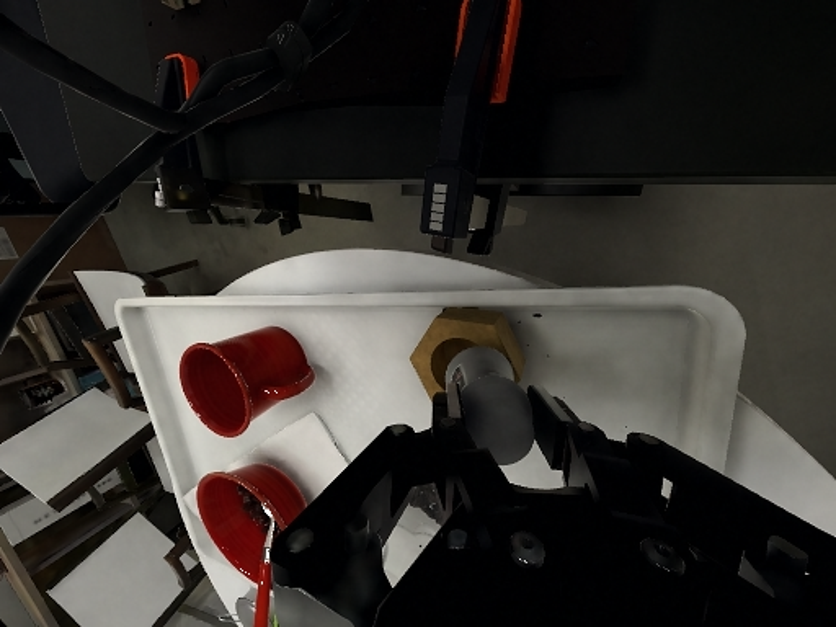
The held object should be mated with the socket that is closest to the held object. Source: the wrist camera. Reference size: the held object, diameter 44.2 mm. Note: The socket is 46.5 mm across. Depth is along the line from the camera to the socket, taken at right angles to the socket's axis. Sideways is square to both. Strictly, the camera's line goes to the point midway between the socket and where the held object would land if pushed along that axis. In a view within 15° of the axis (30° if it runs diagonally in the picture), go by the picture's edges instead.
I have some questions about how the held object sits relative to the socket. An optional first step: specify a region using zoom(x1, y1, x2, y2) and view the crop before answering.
zoom(350, 300, 590, 540)
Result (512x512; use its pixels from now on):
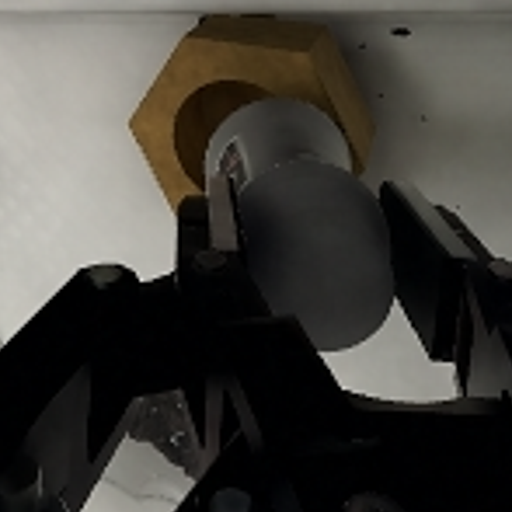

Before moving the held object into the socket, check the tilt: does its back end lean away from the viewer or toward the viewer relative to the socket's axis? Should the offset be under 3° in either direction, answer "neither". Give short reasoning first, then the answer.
Leading end at [276, 166]
50 mm back along its center line: [308, 247]
If it were straight, that would be at [228, 257]
The difference has a component of 43.8 px toward the viewer
At about 3.45 px/mm, that's 43.8 / 3.45 = 12.7 mm
Its back end leans asin(12.7 / 50) = 15° that way, so its leading end points away from the viewer
Answer: Toward

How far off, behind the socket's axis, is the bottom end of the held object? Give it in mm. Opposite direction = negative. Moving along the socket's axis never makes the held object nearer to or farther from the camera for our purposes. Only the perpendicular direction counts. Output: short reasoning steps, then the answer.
Leading end at [276, 166], socket at [237, 145]
Gap along the axis ≈ 12.3 mm
Pushed straight in, it lands at [285, 149]
Its miss has a component of 22.1 px toward the viewer
Scale that way ≈ 2.66 px/mm
Offset = 22.1 / 2.66 = 8.3 mm
Answer: -8.3

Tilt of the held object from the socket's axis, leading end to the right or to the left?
Left
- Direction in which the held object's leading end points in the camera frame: [0.04, -0.17, 0.98]
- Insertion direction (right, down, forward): [0.41, -0.26, 0.88]
